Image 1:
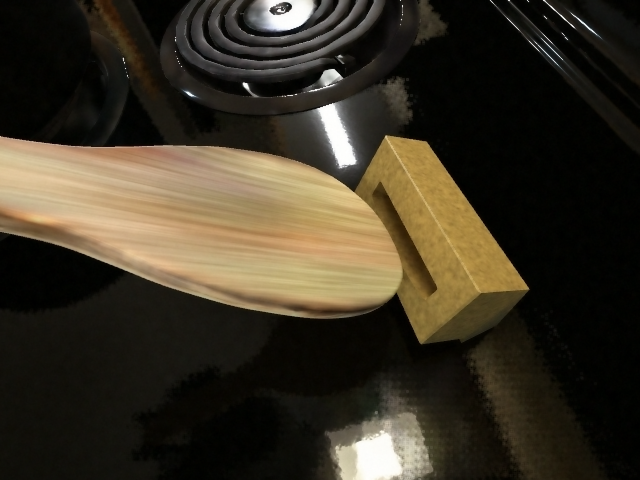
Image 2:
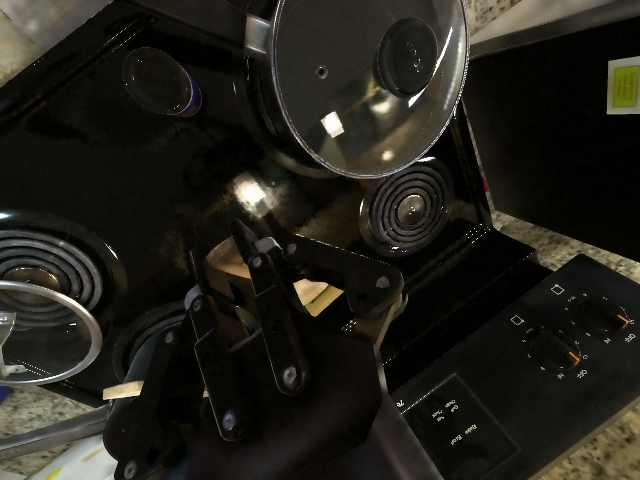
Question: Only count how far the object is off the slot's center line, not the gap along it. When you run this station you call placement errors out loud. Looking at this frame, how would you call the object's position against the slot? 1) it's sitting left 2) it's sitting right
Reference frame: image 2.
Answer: 1
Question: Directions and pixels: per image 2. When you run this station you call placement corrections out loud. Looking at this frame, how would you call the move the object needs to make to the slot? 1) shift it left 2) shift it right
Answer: 2
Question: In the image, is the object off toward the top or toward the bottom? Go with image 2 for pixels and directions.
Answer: Bottom
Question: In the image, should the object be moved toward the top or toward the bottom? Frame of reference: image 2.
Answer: Top
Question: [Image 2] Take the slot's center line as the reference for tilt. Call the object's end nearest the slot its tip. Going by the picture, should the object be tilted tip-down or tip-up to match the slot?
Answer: tip-down
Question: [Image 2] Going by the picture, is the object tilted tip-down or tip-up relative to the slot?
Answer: tip-up
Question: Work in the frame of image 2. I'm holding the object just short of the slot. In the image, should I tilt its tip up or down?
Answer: Down
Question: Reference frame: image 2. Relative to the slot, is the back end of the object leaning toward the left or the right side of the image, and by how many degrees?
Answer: Toward the right side, 7 degrees
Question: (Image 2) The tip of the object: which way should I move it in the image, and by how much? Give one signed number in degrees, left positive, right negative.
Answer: -7°
